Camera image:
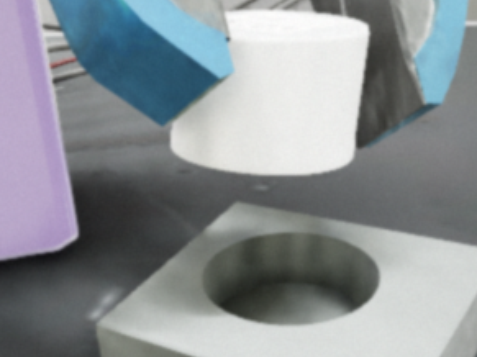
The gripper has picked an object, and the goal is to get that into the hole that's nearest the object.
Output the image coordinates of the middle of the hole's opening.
[288, 274]

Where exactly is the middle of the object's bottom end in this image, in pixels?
[260, 149]

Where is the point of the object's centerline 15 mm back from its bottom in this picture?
[266, 81]

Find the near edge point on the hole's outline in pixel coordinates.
[289, 325]

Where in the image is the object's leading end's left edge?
[171, 145]

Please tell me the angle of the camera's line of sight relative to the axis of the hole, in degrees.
58.0

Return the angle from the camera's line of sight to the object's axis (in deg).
74.3

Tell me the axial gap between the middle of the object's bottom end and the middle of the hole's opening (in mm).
32.4

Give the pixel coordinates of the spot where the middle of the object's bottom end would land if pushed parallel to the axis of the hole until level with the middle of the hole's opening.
[262, 269]

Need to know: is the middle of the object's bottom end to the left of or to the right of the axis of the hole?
Left

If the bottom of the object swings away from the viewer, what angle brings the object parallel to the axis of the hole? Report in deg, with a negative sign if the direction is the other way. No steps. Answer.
7.1

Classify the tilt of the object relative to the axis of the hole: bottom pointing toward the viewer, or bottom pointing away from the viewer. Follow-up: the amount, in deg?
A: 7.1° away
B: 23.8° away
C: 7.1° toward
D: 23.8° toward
C

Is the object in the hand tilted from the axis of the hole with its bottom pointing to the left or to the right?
Left

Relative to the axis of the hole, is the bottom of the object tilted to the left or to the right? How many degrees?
5.7° left

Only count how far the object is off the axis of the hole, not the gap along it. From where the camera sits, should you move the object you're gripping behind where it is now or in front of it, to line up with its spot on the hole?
In front

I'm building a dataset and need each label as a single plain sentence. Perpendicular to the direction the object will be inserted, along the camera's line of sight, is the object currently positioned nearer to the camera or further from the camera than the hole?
It is positioned further from the camera.
